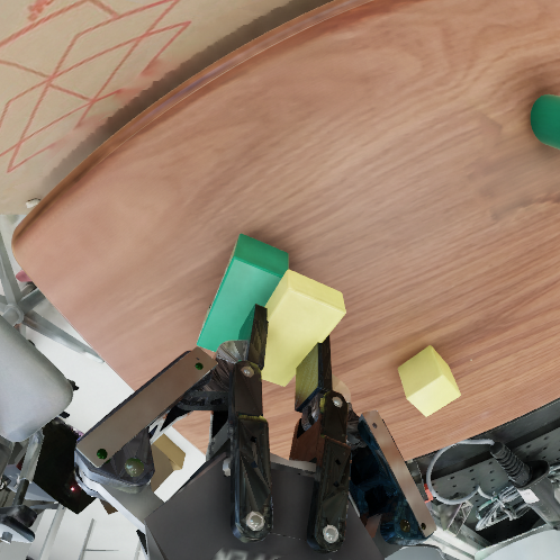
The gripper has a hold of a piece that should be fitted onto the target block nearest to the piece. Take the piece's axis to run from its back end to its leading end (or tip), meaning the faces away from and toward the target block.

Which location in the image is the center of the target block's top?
(238, 315)

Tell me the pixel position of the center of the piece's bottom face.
(286, 323)

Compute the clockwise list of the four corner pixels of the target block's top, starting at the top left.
(233, 256), (290, 279), (243, 363), (194, 345)

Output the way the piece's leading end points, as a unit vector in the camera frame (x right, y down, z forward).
[0.09, -0.67, 0.74]

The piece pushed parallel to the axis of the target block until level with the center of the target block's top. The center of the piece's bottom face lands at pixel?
(286, 317)

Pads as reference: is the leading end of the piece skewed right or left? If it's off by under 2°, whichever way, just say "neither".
neither

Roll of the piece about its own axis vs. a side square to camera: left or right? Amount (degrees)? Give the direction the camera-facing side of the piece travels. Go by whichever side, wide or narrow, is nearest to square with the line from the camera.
right, 25°

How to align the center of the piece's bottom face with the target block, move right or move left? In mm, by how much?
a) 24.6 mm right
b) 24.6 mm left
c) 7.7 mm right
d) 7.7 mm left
b

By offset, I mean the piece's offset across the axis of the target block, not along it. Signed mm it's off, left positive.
-24.6 mm

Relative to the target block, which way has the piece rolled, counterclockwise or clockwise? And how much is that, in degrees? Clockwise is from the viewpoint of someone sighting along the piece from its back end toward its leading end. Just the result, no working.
clockwise, 1°

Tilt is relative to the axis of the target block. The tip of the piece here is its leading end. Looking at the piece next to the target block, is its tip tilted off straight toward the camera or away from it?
Its tip is tilted off toward the camera.

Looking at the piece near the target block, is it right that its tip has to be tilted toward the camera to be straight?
No
